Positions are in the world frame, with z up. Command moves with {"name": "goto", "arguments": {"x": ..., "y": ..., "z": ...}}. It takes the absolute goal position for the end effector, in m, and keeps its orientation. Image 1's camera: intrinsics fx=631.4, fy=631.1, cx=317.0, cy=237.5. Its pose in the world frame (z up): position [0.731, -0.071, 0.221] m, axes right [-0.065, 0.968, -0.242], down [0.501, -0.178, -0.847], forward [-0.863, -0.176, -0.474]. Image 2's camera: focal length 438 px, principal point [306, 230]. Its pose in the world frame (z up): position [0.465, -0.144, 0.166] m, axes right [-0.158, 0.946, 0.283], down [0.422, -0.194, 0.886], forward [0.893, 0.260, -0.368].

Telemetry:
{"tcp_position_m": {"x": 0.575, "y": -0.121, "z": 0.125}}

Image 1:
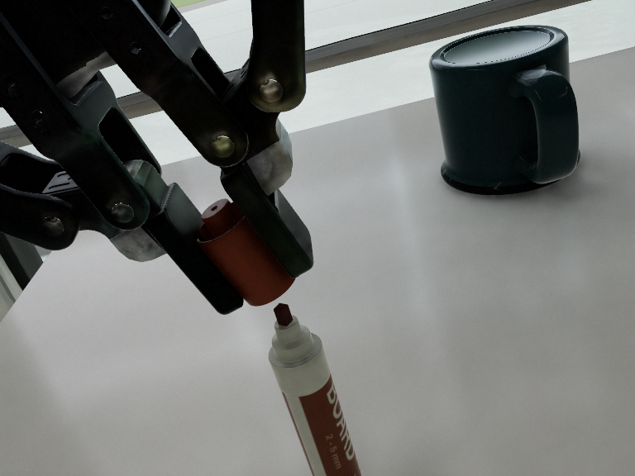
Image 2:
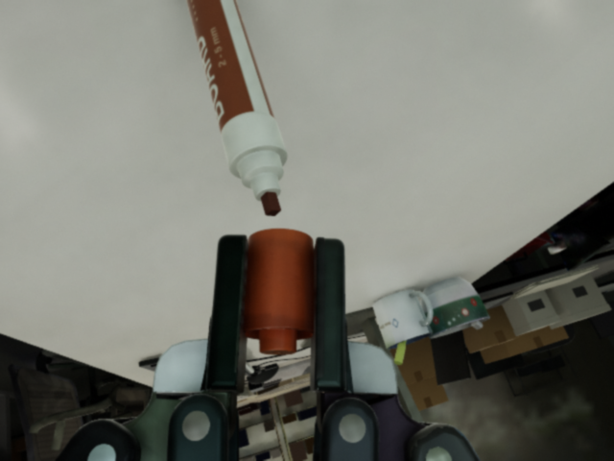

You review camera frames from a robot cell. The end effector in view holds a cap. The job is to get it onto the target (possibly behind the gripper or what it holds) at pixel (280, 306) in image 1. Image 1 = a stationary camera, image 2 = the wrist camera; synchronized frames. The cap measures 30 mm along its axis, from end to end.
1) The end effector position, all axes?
{"x": 0.575, "y": -0.121, "z": 0.125}

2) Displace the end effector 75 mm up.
{"name": "goto", "arguments": {"x": 0.575, "y": -0.121, "z": 0.200}}

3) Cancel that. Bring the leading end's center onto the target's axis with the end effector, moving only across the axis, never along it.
{"name": "goto", "arguments": {"x": 0.575, "y": -0.121, "z": 0.125}}
